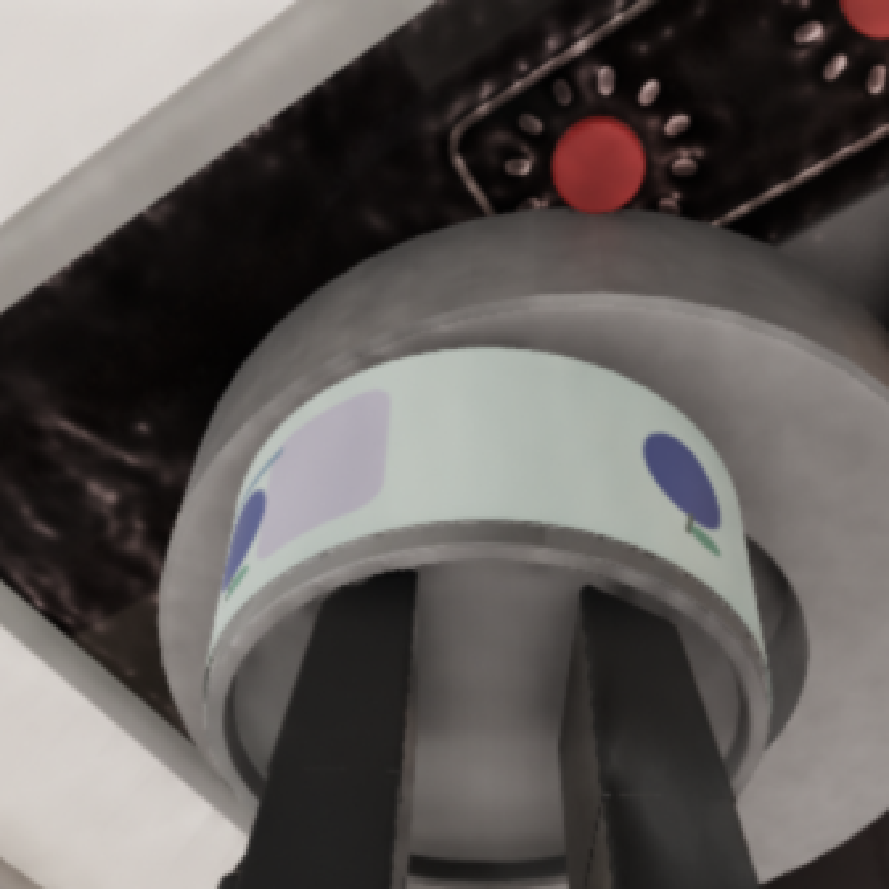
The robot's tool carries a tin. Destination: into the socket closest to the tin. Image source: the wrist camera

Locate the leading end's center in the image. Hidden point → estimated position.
(487, 558)

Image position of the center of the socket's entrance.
(571, 676)

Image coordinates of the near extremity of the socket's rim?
(574, 483)

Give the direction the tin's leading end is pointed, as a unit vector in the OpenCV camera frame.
[0.01, -0.76, 0.64]

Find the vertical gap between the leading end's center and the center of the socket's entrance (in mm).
5.2

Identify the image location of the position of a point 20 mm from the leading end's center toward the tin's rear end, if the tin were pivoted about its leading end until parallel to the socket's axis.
(484, 664)

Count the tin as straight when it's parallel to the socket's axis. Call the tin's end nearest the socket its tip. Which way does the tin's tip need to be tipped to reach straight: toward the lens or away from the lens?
Away from the lens, by 6.6°.

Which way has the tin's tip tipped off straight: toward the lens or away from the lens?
Toward the lens, by 6.6°.

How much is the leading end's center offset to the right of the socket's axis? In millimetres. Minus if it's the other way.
-11.1

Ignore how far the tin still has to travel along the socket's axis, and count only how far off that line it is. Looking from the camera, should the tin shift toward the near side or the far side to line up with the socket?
Far side
